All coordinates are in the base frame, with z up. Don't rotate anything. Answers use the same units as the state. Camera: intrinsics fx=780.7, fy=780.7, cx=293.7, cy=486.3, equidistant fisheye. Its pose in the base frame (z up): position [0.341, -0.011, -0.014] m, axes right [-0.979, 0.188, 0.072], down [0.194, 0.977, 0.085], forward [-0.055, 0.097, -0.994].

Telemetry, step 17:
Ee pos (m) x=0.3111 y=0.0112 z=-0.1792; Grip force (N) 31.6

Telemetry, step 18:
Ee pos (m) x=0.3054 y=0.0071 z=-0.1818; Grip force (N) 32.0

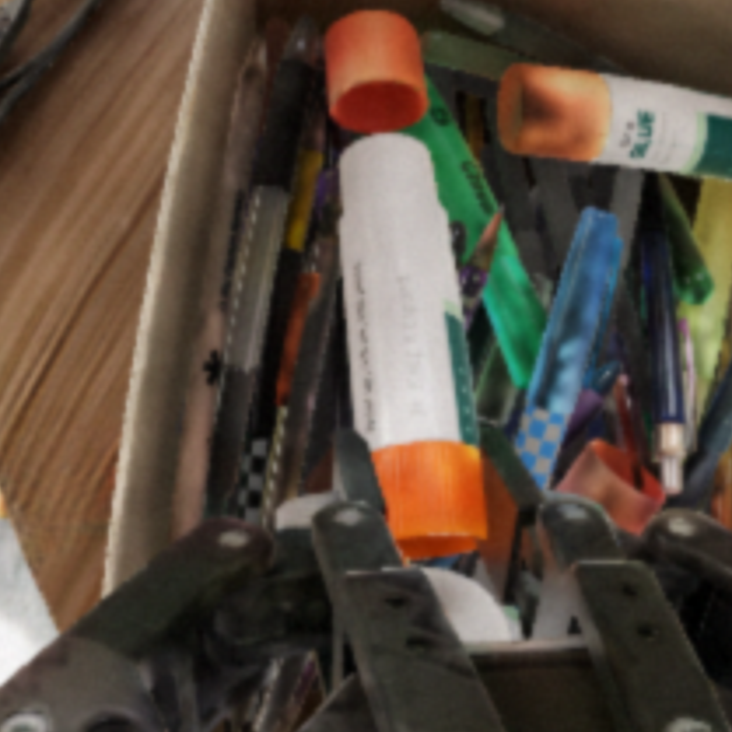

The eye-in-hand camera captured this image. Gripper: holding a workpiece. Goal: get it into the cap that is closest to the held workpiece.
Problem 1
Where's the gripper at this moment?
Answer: x=0.3054 y=0.0071 z=-0.1818
